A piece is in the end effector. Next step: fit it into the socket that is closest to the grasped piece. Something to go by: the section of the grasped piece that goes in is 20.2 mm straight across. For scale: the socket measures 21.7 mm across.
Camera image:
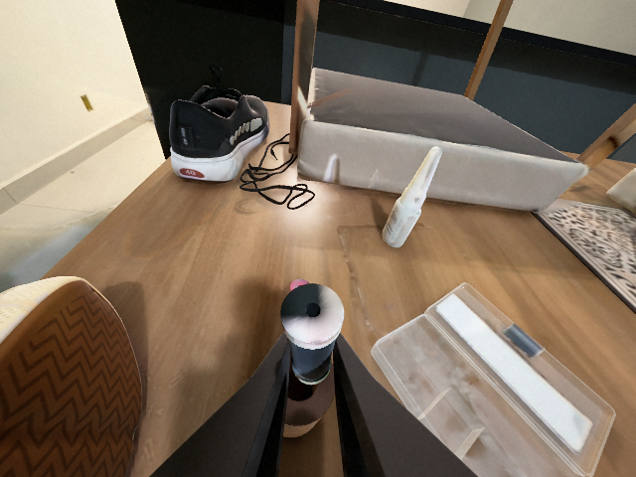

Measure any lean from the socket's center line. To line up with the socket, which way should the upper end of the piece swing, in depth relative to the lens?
Away from the lens
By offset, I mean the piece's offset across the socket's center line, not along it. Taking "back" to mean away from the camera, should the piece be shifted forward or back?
forward
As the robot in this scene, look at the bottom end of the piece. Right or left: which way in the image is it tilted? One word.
right
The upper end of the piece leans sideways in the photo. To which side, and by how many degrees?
Left, 5.4°
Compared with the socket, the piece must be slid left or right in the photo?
Left
